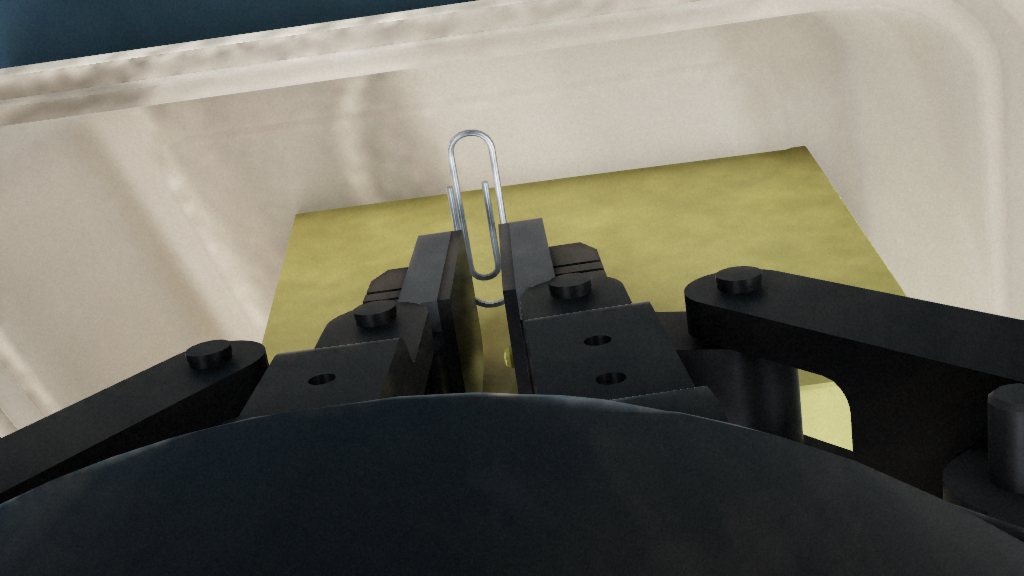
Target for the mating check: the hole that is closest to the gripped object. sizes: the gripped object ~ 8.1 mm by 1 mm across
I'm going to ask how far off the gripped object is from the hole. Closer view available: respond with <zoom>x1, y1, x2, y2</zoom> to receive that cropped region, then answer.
<zoom>330, 140, 630, 440</zoom>
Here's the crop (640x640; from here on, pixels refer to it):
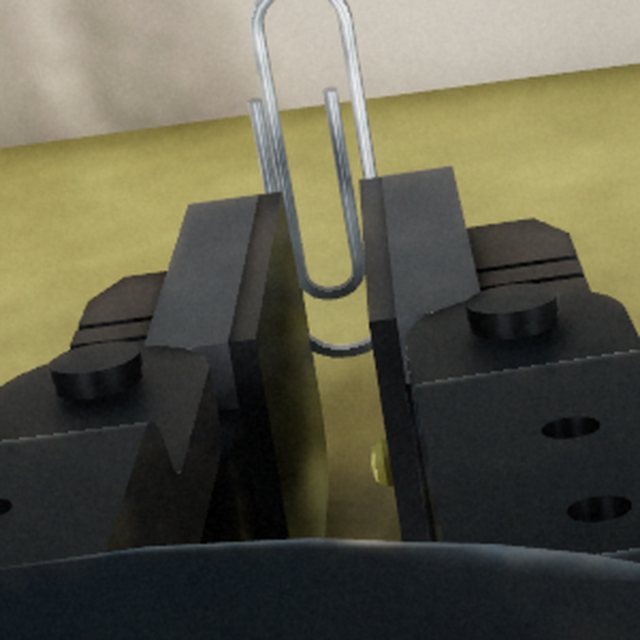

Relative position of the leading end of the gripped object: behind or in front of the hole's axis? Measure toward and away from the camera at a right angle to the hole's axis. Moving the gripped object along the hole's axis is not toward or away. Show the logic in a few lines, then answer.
Leading end at (350,356), hole at (461,452)
Gap along the axis ≈ 8.2 mm
Pushed straight in, it lands at (364,448)
Its miss has a component of 17.2 px away from the viewer
Scale that way ≈ 7.47 px/mm
Offset = 17.2 / 7.47 = 2.3 mm
Final answer: behind

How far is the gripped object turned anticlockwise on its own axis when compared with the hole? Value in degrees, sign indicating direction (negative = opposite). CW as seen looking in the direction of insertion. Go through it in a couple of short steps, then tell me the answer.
Across its leading end, its midline runs from (308,362) to (392,350)
Matched to the hole, that would run from (308,362) to (392,350)
So it's rolled about 0°
Final answer: 0

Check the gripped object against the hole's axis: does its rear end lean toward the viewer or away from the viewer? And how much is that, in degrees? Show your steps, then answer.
If it were straight, the gripped object would be seen about 59° from end-on
It's seen about 58° from end-on
Its rear end leans 59 - 58 = 1° toward the viewer, so its leading end points away from the viewer
Final answer: toward, 1°

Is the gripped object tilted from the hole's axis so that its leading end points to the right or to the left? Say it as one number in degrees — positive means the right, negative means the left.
0

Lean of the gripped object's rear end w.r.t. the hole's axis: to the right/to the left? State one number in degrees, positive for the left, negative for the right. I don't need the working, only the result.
0

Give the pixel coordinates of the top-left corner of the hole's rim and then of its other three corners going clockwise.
(369,440), (547,416), (556,464), (372,488)

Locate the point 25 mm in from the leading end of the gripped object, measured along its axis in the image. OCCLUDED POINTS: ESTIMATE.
(298,46)

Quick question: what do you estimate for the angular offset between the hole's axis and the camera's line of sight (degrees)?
56°

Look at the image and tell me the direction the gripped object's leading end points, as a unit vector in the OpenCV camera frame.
[0.13, 0.85, 0.52]

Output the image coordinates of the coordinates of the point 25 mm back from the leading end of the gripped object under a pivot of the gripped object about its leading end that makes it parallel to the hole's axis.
(301,44)
